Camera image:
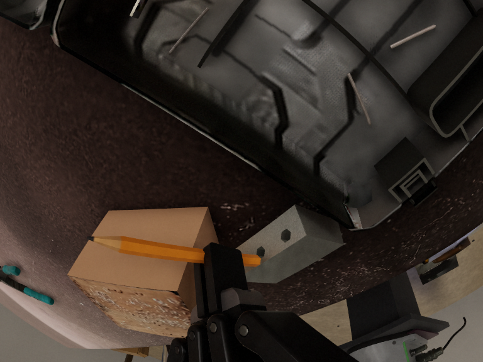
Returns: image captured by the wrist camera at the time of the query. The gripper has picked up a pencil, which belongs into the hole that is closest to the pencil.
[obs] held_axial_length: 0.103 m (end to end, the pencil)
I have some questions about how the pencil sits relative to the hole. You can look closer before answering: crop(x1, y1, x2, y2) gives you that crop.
crop(210, 220, 310, 320)
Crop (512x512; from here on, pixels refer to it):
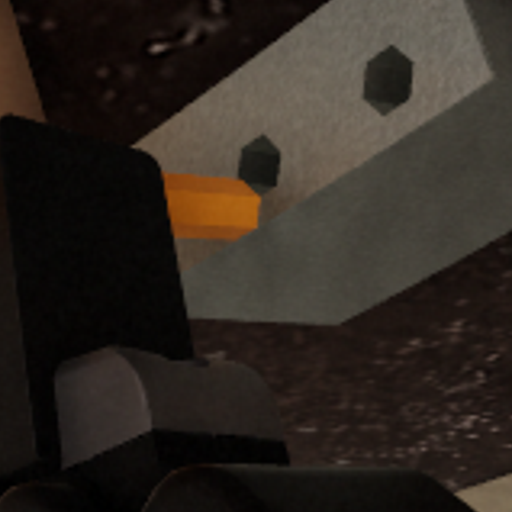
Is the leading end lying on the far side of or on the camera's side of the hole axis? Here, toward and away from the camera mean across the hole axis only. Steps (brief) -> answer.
Leading end at (238, 209), hole at (258, 166)
Gap along the axis ≈ 7.1 mm
Pushed straight in, it lands at (278, 215)
Its miss has a component of 26.8 px towards the camera
Scale that way ≈ 5.31 px/mm
Offset = 26.8 / 5.31 = 5.0 mm
=> Camera's side
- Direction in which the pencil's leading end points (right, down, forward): [0.73, 0.27, 0.63]
